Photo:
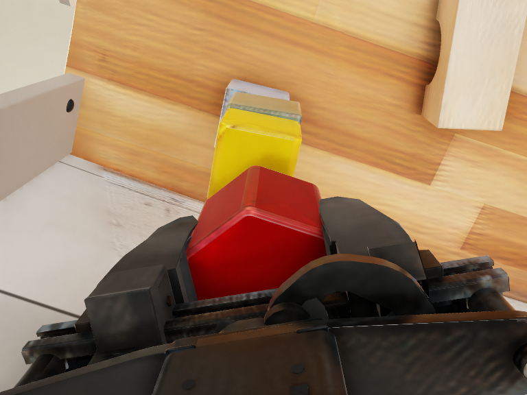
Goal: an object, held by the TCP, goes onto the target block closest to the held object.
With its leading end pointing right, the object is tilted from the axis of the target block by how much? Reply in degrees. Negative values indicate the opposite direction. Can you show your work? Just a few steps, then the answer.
Leading end at (266, 225)
30 mm back along its center line: (263, 267)
If it were straight, that would be at (261, 271)
The difference has a component of 1.2 px right
At about 3.7 px/mm, that's 1.2 / 3.7 = 0.3 mm
Its rear end leans asin(0.3 / 30) = 1° that way, so its leading end points left
Answer: -1

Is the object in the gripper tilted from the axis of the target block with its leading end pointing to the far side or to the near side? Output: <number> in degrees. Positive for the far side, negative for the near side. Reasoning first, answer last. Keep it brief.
If it were straight, the object would be seen about 25° from end-on
It's seen about 22° from end-on
Its rear end leans 25 - 22 = 3° to the near side, so its leading end points to the far side
Answer: 3

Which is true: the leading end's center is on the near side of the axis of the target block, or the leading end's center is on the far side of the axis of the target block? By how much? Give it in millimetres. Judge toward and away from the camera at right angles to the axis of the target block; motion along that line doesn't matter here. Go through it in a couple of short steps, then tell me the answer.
Leading end at (266, 225), target block at (252, 171)
Gap along the axis ≈ 17.5 mm
Pushed straight on, it lands at (267, 205)
Its miss has a component of 31.9 px to the far side
Scale that way ≈ 2.63 px/mm
Offset = 31.9 / 2.63 = 12.1 mm
Answer: Far side, 12.1 mm

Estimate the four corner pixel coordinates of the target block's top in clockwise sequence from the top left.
(219, 122), (301, 138), (283, 217), (206, 202)

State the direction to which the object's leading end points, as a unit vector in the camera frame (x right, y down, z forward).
[0.03, -0.32, 0.95]
